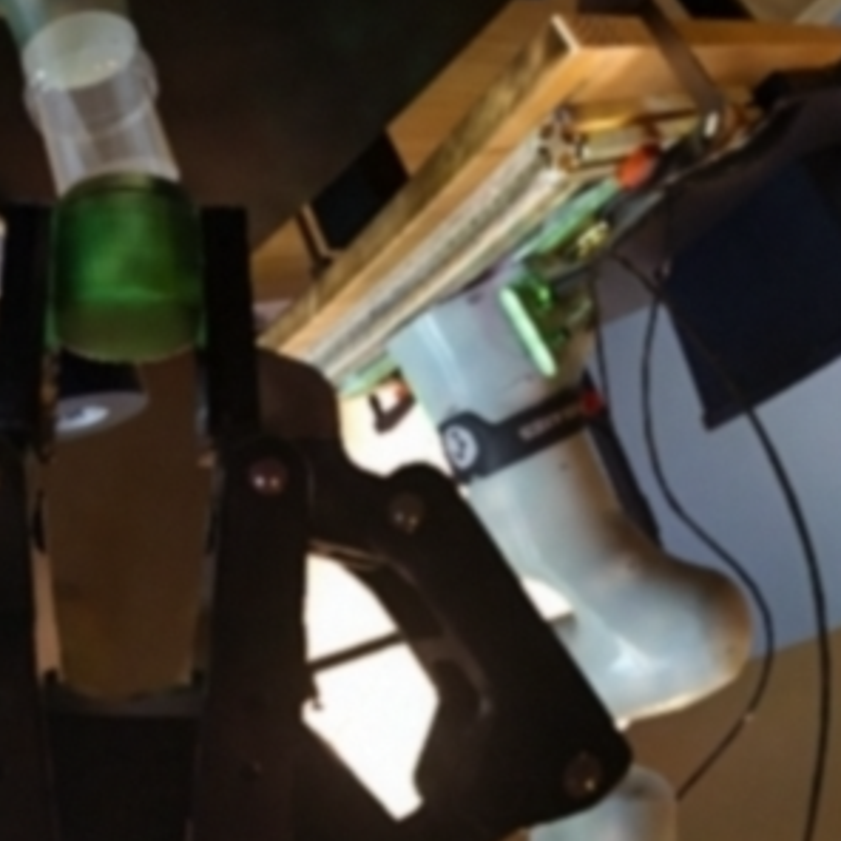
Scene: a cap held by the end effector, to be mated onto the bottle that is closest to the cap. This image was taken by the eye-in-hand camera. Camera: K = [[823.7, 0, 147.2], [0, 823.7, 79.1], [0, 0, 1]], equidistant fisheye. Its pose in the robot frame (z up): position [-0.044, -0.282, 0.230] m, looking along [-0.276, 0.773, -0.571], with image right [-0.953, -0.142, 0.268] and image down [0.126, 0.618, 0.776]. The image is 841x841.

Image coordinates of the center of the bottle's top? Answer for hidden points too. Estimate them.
[120, 191]

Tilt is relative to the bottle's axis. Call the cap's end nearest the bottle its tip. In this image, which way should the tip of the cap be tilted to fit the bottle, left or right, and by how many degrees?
Left, 15 degrees

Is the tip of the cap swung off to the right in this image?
Yes.

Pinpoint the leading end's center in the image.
[128, 215]

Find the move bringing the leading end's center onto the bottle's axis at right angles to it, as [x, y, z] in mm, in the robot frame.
[0.7, -2.1, 0.0]

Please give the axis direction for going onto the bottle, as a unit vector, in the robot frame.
[0.00, 0.00, -1.00]

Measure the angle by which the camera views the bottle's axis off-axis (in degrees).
62°

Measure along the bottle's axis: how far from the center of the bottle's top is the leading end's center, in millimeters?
3.8 mm

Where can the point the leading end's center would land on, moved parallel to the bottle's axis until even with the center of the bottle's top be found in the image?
[123, 196]

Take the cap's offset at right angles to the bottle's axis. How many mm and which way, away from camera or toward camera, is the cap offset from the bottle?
2.2 mm away from the camera.

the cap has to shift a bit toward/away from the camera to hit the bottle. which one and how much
toward, 2.2 mm

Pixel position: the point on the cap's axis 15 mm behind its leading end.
[127, 290]

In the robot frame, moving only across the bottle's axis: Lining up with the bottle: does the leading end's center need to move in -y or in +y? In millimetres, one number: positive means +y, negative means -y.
-2.1

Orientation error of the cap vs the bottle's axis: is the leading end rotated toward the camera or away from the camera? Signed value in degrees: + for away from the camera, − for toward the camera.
10

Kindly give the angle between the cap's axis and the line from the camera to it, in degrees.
55°

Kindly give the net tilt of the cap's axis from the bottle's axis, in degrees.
18°
